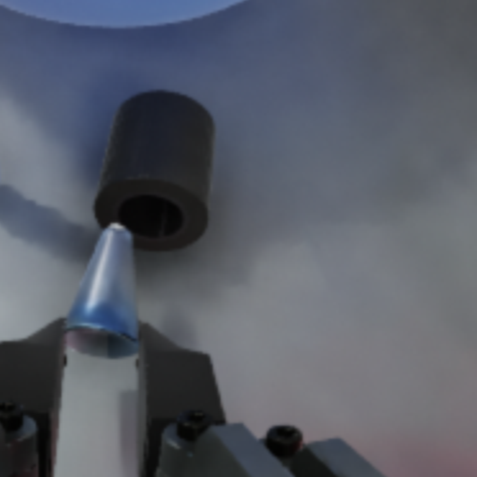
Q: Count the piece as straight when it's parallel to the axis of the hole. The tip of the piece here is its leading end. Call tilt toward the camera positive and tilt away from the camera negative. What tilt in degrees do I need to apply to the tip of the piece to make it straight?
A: -8°

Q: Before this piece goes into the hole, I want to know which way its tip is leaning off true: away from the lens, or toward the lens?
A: Toward the lens

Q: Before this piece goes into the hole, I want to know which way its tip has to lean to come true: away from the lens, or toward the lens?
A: Away from the lens

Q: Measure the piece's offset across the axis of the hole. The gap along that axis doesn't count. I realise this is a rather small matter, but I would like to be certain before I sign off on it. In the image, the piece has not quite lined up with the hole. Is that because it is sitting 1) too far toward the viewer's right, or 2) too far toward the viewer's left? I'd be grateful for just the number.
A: 2

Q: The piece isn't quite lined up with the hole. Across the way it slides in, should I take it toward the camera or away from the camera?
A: away

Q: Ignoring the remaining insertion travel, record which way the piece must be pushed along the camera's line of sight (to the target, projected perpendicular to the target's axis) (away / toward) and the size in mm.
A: Away, 6.9 mm

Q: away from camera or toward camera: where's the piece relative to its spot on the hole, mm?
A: toward camera, 6.9 mm
